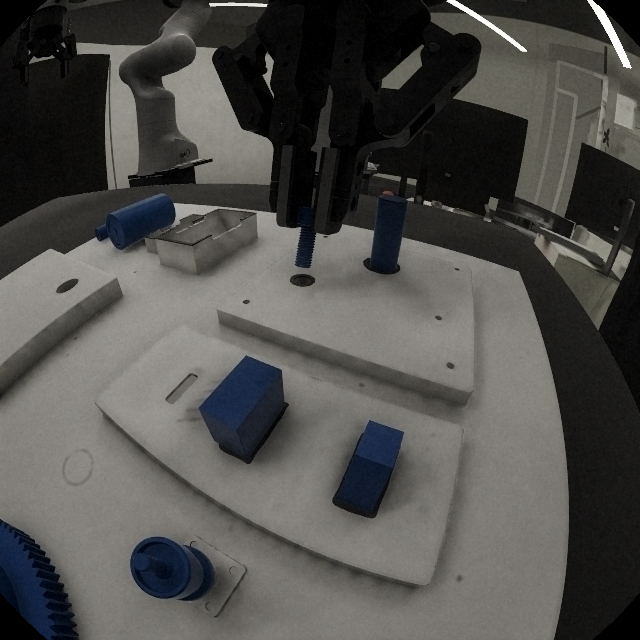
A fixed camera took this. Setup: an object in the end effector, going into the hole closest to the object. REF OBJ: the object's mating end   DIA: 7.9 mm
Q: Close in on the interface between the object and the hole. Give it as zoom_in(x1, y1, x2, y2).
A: zoom_in(240, 190, 360, 310)
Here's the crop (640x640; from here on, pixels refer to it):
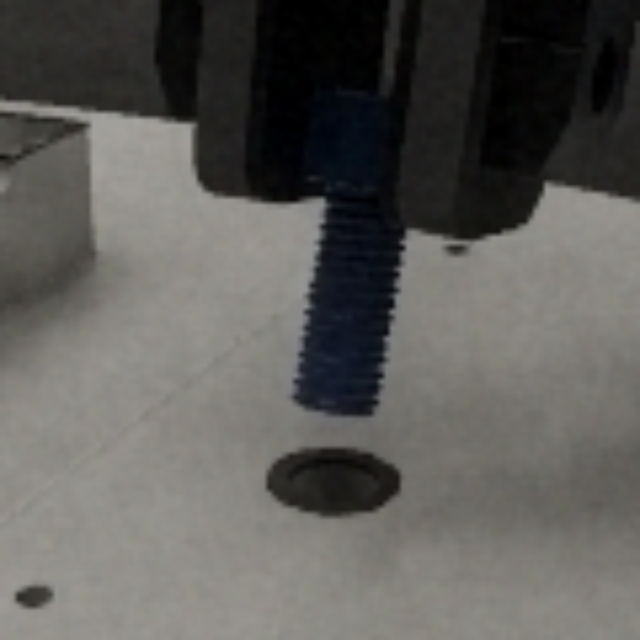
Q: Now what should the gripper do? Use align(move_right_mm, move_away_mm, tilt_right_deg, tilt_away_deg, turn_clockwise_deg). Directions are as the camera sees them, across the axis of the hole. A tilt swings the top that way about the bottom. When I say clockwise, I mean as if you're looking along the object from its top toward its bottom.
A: align(0.0, 3.9, -8, -16, 0)
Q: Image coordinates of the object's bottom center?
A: (333, 407)
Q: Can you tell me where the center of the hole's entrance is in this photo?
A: (333, 479)
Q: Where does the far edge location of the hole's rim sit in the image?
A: (333, 457)
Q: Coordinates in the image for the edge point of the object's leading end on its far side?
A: (332, 398)
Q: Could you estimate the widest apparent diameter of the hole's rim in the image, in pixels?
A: 93
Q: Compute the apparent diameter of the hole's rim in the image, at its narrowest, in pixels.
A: 46
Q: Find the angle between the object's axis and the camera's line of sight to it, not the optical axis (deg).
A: 79
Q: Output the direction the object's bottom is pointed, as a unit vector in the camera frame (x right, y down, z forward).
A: [-0.17, 0.92, 0.35]
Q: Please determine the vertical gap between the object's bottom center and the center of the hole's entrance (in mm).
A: 9.8
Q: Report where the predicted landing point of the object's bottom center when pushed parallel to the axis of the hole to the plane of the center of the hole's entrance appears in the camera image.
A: (333, 500)
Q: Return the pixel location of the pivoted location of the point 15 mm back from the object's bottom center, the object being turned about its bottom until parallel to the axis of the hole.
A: (336, 250)
